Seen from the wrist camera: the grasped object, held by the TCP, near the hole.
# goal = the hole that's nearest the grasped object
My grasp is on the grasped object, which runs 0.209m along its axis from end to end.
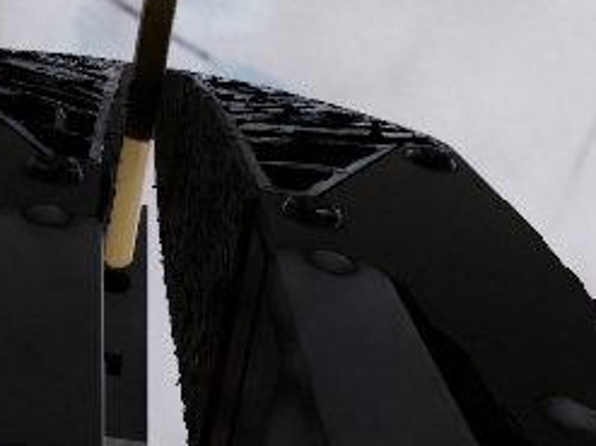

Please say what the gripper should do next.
Swing the grasped object's back end 6° toward the camera, pivoting on its leading end. Shift the grasped object 3 mm toward the camera. Then slide it straight in.
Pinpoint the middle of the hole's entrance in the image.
(112, 281)
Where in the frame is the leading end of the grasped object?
(115, 261)
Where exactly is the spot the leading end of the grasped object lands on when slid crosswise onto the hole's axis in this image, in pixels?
(113, 273)
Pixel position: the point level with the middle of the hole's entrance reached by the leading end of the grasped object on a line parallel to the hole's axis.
(114, 269)
